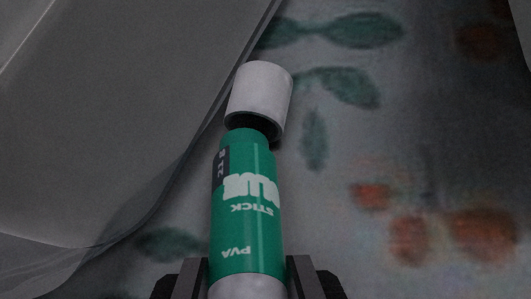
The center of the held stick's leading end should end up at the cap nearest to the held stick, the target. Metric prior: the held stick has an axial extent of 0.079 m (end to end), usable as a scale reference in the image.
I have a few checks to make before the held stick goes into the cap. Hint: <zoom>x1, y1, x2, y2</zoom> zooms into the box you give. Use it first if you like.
<zoom>80, 29, 350, 299</zoom>
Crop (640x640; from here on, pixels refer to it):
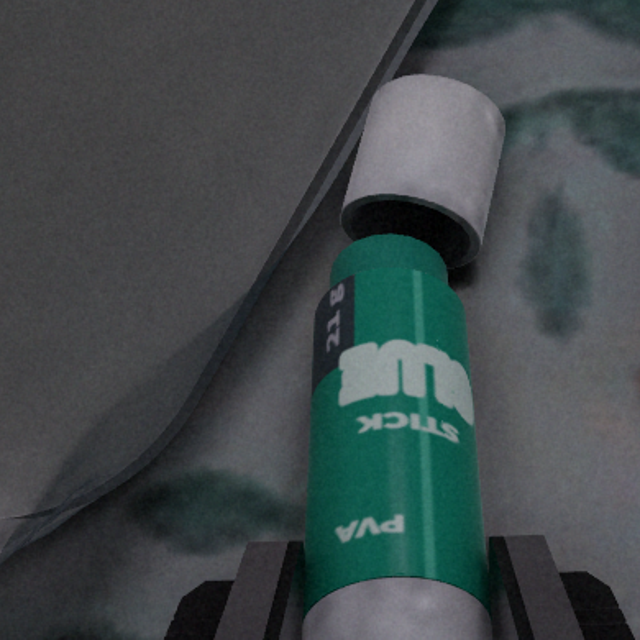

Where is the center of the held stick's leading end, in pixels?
(389, 277)

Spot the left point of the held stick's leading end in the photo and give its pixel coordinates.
(330, 270)

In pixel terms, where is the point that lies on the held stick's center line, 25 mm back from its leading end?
(391, 392)

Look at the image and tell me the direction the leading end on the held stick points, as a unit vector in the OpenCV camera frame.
[-0.04, -0.69, 0.72]

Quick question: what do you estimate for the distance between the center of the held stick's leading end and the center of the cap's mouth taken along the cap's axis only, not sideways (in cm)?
0.89

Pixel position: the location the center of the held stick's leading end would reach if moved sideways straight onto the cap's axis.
(398, 280)

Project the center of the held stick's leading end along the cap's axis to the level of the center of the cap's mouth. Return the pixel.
(400, 231)

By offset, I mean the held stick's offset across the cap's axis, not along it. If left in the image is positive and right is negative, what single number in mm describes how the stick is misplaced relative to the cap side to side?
+1.7 mm

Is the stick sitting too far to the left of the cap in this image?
Yes

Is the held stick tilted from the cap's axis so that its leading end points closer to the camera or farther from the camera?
Farther

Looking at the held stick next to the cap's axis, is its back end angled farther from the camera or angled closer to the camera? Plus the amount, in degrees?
21° closer

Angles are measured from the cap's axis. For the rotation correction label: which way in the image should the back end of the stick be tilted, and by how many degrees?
Left, 10°

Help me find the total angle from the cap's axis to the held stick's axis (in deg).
23
